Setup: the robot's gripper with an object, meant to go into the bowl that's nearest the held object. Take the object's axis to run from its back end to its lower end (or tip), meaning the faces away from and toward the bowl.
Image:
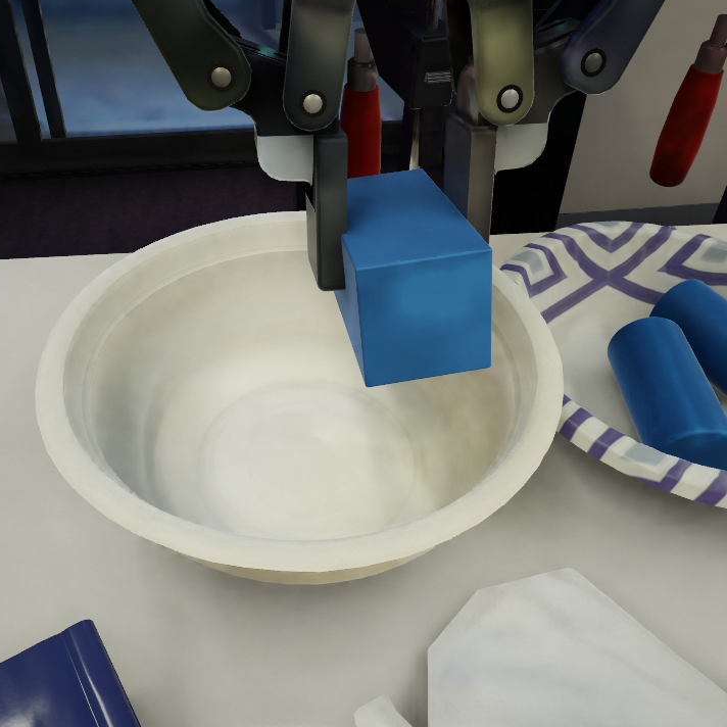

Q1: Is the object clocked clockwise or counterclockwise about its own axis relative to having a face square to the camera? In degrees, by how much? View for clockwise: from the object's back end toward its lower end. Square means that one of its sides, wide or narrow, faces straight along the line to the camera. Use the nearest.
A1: 11 deg counterclockwise

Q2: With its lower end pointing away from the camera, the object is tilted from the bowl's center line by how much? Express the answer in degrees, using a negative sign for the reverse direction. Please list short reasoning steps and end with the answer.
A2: If it were straight, the object would be seen about 51° from end-on
It's seen about 61° from end-on
Its back end leans 61 - 51 = 10° farther from the camera, so its lower end points closer to the camera
Final answer: -10

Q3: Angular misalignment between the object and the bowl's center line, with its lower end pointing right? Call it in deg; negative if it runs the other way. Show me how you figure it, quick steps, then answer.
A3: Lower end at (400, 318)
20 mm back along its center line: (395, 248)
If it were straight, that would be at (406, 254)
The difference has a component of 10.1 px left
At about 4.05 px/mm, that's 10.1 / 4.05 = 2.5 mm
Its back end leans asin(2.5 / 20) = 7° that way, so its lower end points right
Final answer: 7

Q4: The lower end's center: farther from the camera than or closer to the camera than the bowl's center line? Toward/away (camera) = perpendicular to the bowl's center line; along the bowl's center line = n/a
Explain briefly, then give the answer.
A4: Lower end at (400, 318), bowl at (302, 343)
Gap along the axis ≈ 25.5 mm
Pushed straight in, it lands at (393, 388)
Its miss has a component of 40.8 px closer to the camera
Scale that way ≈ 2.3 px/mm
Offset = 40.8 / 2.3 = 17.7 mm
Final answer: Closer

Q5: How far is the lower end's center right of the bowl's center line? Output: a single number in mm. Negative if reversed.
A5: 27.1

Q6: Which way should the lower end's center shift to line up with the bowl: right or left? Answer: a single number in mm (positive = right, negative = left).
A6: -27.1
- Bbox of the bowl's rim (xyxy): [66, 223, 534, 538]
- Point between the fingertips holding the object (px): (394, 271)
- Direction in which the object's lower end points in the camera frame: [0.10, 0.86, 0.49]
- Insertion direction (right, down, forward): [-0.02, 0.76, 0.65]
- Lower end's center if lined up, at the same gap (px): (302, 274)
